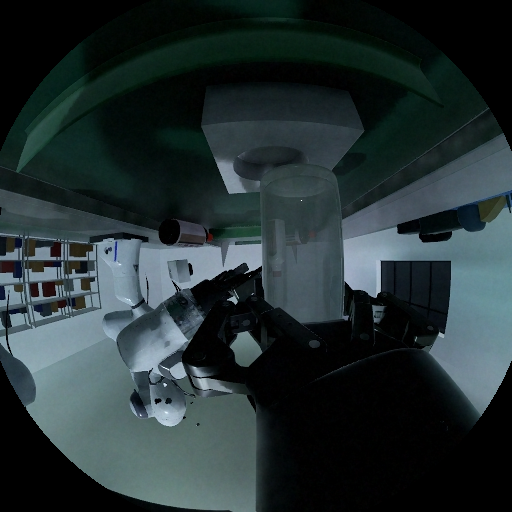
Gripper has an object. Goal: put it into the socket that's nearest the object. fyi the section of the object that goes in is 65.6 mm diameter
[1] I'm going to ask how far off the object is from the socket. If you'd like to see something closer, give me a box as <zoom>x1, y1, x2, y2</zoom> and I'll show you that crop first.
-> <zoom>190, 90, 460, 360</zoom>
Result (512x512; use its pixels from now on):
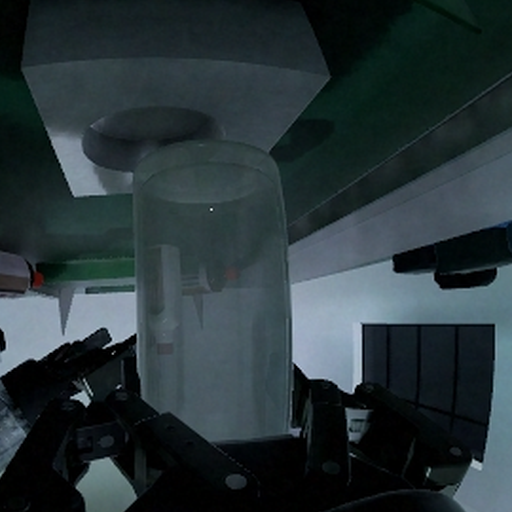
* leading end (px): (204, 170)
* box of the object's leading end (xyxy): [135, 137, 274, 194]
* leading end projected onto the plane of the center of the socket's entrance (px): (200, 142)
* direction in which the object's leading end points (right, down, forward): [-0.03, -1.00, 0.02]
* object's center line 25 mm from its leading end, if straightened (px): (209, 222)
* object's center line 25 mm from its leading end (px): (208, 222)
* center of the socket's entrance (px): (153, 145)

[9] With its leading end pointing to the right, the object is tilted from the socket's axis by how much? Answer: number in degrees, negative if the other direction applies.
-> 1

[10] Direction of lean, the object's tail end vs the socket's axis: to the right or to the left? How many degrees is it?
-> 1° left
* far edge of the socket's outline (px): (160, 172)
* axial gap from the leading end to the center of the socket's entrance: 15 mm
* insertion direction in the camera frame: [-0.05, -1.00, 0.02]
